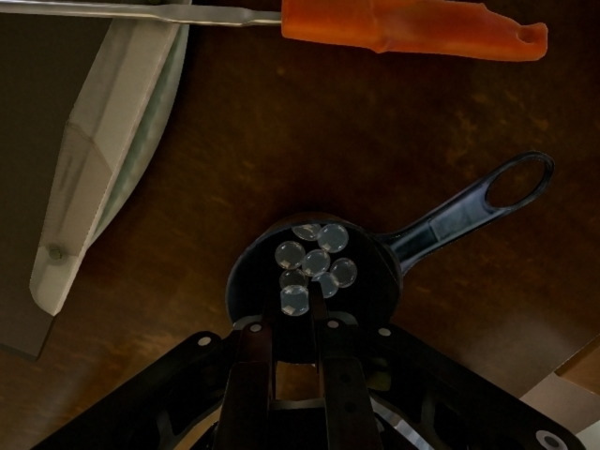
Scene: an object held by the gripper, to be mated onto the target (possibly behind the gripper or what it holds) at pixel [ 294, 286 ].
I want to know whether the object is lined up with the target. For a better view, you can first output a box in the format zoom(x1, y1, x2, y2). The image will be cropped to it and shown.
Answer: zoom(240, 240, 340, 340)
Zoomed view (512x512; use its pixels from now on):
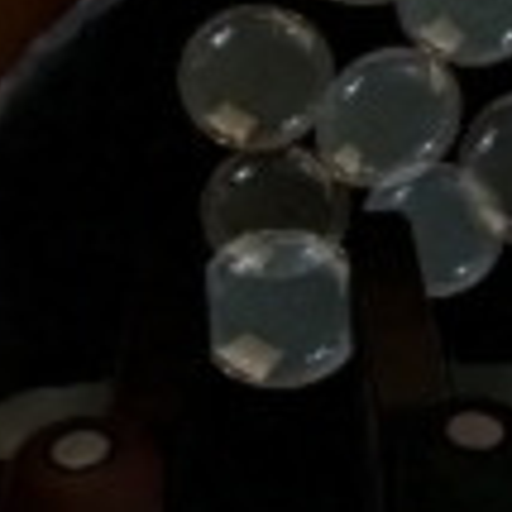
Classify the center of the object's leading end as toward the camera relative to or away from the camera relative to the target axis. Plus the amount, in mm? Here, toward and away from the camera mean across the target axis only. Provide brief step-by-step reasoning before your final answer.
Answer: Leading end at (280, 289), target at (276, 236)
Gap along the axis ≈ 16.8 mm
Pushed straight on, it lands at (276, 203)
Its miss has a component of 33.1 px toward the camera
Scale that way ≈ 6.87 px/mm
Offset = 33.1 / 6.87 = 4.8 mm
Answer: toward, 4.8 mm
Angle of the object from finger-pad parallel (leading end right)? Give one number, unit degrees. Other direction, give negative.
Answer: 0
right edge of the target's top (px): (323, 234)
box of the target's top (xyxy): [230, 198, 322, 275]
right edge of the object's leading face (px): (361, 285)
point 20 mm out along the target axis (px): (281, 343)
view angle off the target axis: 35 degrees
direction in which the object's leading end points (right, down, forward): [-0.03, -0.36, 0.93]
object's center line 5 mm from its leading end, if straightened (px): (281, 318)
